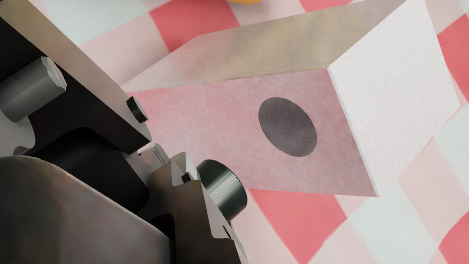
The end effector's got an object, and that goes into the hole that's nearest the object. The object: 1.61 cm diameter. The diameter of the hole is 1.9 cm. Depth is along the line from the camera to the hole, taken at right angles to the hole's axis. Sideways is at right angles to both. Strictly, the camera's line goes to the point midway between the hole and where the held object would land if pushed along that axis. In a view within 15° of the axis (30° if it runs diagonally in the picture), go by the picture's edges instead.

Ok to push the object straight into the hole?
Not yet. Tilt the object's rear end 4.5° closer to the camera, pivoting on its leading end. Move the object 3.0 mm closer to the camera. Then push it straight in.
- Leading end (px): [223, 184]
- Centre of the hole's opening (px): [286, 127]
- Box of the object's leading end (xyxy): [200, 158, 248, 210]
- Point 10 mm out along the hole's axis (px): [265, 146]
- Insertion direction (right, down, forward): [0.68, -0.48, 0.55]
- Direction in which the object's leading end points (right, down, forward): [0.70, -0.52, 0.48]

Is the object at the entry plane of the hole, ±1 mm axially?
No
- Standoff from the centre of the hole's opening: 26.3 mm
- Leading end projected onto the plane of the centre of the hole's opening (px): [281, 132]
